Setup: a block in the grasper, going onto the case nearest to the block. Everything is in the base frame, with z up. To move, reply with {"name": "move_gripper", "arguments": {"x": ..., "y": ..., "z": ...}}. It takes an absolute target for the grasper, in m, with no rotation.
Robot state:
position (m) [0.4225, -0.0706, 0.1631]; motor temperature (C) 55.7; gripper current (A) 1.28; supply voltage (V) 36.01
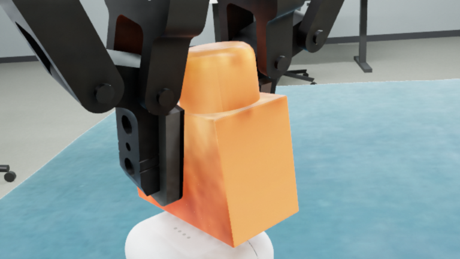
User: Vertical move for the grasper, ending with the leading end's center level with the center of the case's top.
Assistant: {"name": "move_gripper", "arguments": {"x": 0.4225, "y": -0.0706, "z": 0.1537}}
